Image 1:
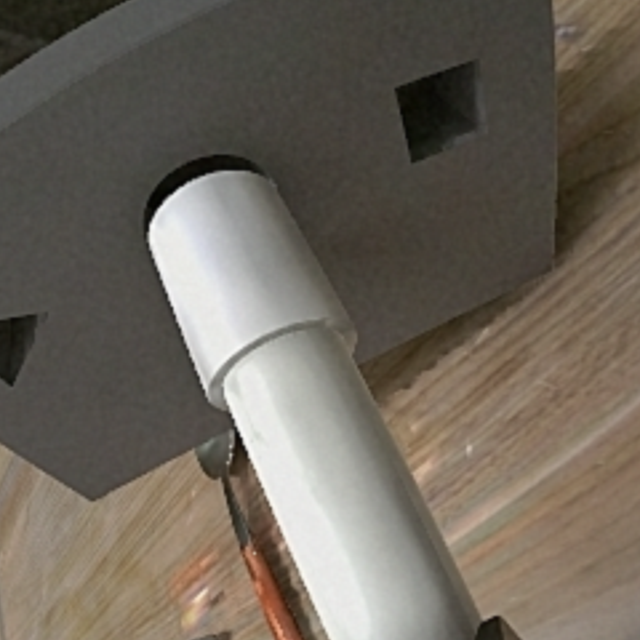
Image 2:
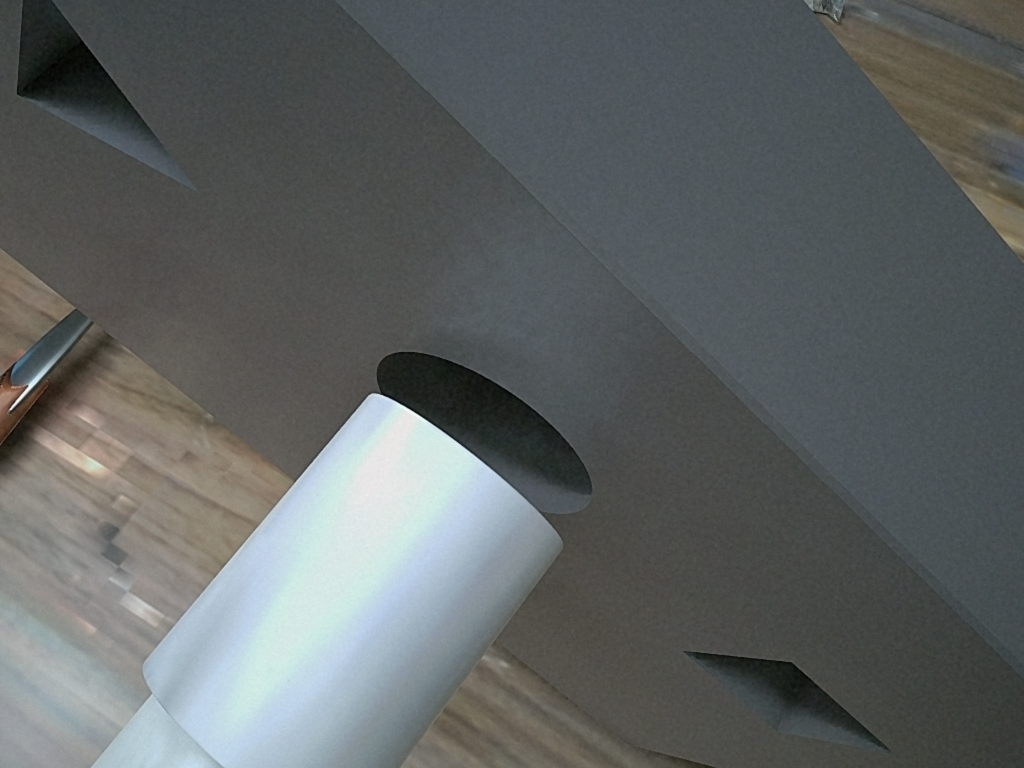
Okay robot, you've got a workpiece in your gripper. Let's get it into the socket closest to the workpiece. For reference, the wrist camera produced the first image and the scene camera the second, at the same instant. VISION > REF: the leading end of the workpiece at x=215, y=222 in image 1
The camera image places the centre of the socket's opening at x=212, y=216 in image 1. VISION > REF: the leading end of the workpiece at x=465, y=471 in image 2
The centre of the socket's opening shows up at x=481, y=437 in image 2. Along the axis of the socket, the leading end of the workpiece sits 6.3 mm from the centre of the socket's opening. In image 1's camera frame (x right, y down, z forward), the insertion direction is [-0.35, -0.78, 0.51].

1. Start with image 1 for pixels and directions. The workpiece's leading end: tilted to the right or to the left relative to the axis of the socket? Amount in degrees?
0 degrees
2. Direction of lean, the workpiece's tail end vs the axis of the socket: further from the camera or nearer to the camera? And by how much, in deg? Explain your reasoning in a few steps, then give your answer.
If it were straight, the workpiece would be seen about 36° from end-on
It's seen about 49° from end-on
Its tail end leans 49 - 36 = 13° further from the camera, so its leading end points nearer to the camera
=> Further, 13 degrees
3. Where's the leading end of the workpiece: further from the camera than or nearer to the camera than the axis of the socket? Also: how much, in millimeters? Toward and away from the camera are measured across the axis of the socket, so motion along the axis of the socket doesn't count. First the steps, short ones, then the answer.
Image 1: leading end at x=215, y=222, socket at x=212, y=216
Image 2: leading end at x=465, y=471, socket at x=481, y=437
Let g be the gap along the axis, d the offset away from image 1's camera, and s the offset to the right in image 1
s ≈ 0.0 mm
In image 1 it looks 1.7 mm out along the axis: 0.57 g + 0.82 d = 1.7
In image 2 it looks 5.0 mm out along the axis: 0.93 g + 0.35 d + 0.14 s = 5.0
Solving: g = 6.2 mm, d = -2.3 mm
=> Nearer, 2.3 mm
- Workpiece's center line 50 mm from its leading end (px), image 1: x=295, y=393
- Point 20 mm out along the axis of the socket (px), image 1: x=232, y=261
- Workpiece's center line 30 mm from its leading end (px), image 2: x=322, y=652
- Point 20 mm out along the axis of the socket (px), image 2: x=402, y=553
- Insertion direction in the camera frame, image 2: [0.50, -0.74, 0.44]
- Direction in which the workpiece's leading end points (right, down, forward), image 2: [0.61, -0.76, 0.23]
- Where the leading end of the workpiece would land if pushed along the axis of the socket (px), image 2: x=489, y=436
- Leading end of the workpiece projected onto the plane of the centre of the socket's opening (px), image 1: x=209, y=210
